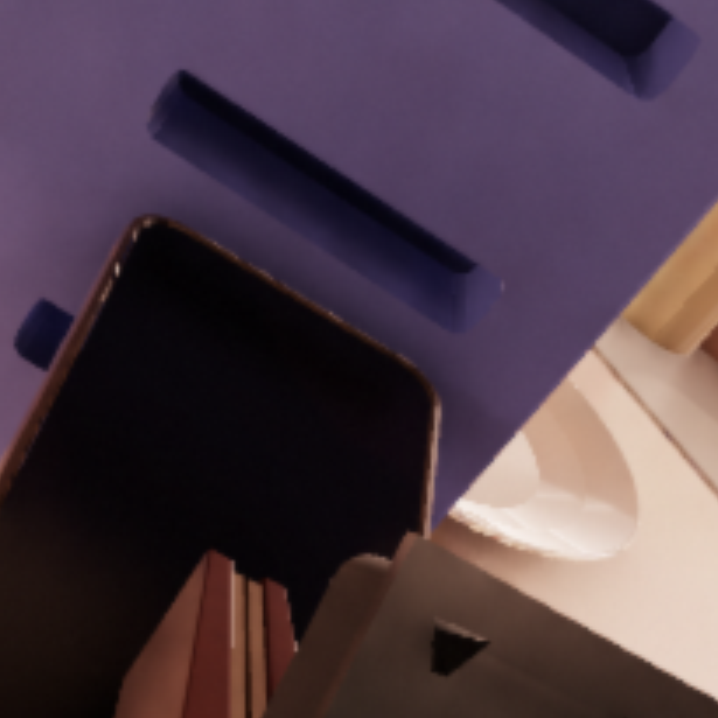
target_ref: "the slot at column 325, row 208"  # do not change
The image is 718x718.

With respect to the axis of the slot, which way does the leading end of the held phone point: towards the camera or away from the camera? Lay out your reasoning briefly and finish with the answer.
Leading end at [286, 305]
50 mm back along its center line: [247, 443]
If it were straight, that would be at [249, 418]
The difference has a component of 25.0 px away from the camera
At about 4.8 px/mm, that's 25.0 / 4.8 = 5.2 mm
Its back end leans asin(5.2 / 50) = 6° that way, so its leading end points towards the camera
Final answer: towards
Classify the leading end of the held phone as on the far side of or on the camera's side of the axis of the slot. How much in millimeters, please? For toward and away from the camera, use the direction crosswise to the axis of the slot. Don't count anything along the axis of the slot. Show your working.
Leading end at [286, 305], slot at [325, 208]
Gap along the axis ≈ 4.0 mm
Pushed straight in, it lands at [288, 298]
Its miss has a component of 96.9 px away from the camera
Scale that way ≈ 4.44 px/mm
Offset = 96.9 / 4.44 = 21.8 mm
Final answer: 21.8 mm to the far side
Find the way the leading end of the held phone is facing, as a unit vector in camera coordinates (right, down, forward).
[0.14, -0.56, 0.82]
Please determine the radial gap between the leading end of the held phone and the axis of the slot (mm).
21.9
